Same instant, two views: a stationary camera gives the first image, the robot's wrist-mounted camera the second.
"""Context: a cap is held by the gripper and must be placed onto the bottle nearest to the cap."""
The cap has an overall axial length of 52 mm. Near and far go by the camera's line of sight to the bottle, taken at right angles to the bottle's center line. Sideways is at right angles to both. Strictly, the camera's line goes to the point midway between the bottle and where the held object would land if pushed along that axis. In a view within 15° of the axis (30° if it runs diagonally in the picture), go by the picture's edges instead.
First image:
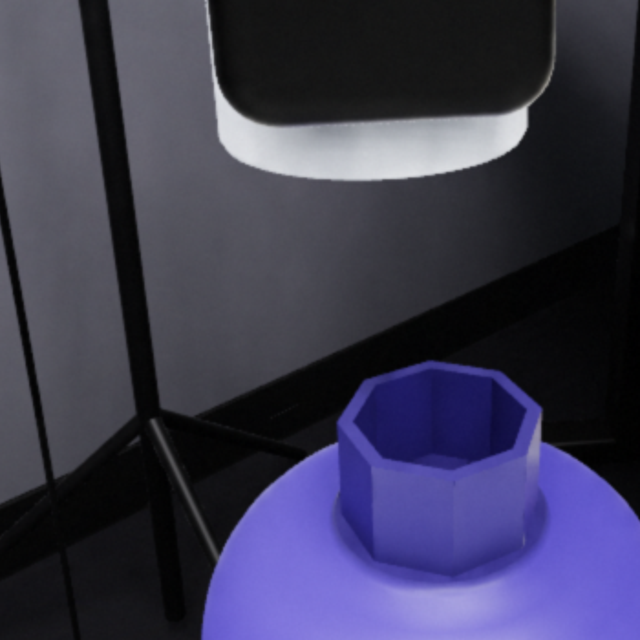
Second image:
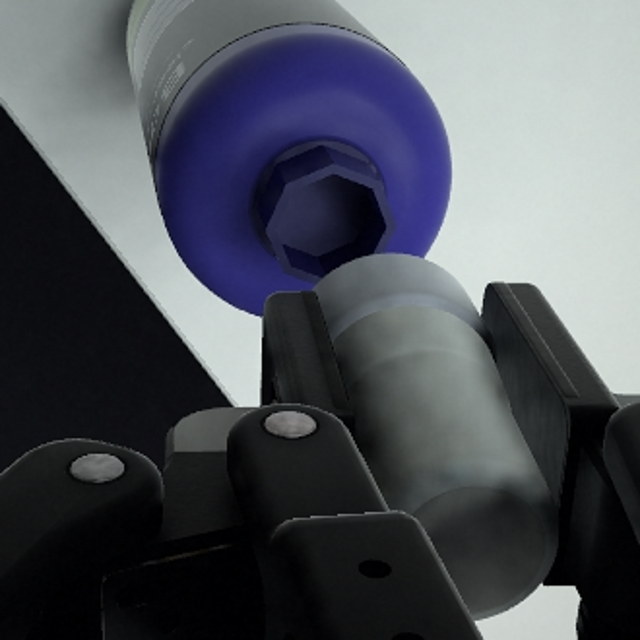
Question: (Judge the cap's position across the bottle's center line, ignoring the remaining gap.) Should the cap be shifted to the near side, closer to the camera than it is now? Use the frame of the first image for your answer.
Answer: No
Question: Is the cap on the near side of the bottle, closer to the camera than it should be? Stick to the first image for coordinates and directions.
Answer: Yes
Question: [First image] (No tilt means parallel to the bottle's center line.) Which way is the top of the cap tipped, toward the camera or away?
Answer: away
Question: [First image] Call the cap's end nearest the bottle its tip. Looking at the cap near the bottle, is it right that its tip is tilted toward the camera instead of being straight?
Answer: Yes
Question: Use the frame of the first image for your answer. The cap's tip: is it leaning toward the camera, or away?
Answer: toward
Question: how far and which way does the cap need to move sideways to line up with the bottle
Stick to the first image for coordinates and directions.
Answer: 6 mm right
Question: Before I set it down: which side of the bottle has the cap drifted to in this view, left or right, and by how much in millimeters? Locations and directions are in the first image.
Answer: Left, 6 millimeters
